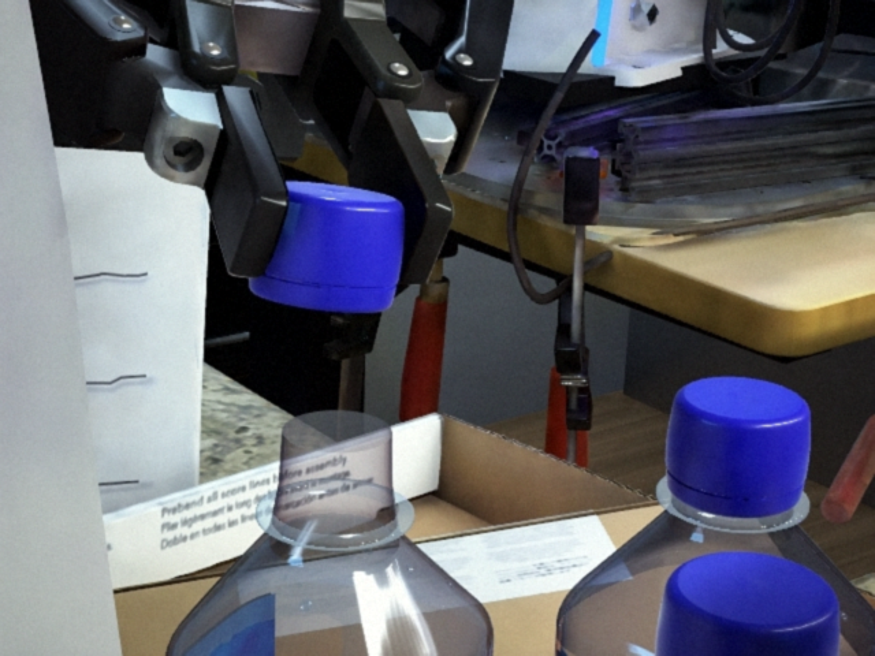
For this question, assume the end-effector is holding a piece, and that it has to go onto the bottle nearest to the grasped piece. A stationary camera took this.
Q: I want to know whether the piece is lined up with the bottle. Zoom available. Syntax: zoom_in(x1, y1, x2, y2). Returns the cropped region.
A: zoom_in(170, 90, 590, 510)
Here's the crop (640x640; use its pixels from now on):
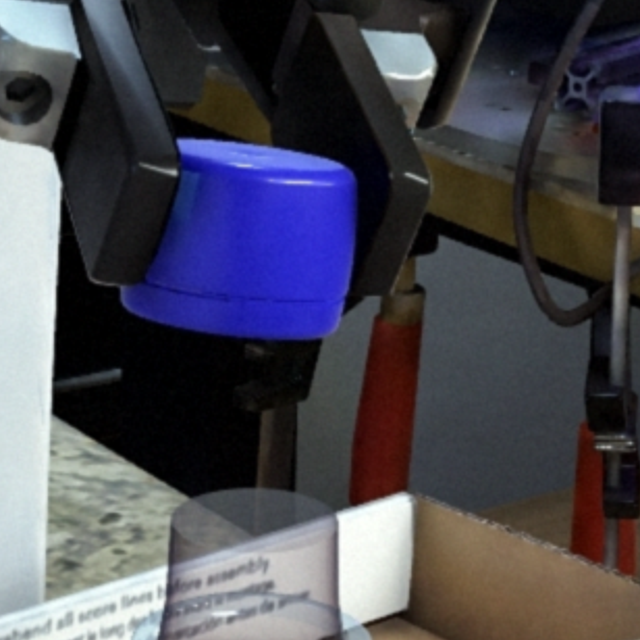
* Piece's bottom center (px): (229, 317)
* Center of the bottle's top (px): (254, 519)
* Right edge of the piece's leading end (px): (338, 331)
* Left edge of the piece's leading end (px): (119, 303)
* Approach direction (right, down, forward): [-0.04, 0.94, 0.33]
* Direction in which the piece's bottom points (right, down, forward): [-0.13, 0.98, 0.17]
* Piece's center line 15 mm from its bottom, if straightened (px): (231, 208)
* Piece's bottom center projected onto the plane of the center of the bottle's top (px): (225, 513)
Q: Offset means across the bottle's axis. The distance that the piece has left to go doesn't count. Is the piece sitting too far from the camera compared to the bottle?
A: Yes
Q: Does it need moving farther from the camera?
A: No.
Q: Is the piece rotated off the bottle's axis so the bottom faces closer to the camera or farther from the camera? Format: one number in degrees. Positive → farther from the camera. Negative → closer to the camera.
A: -9
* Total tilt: 11°
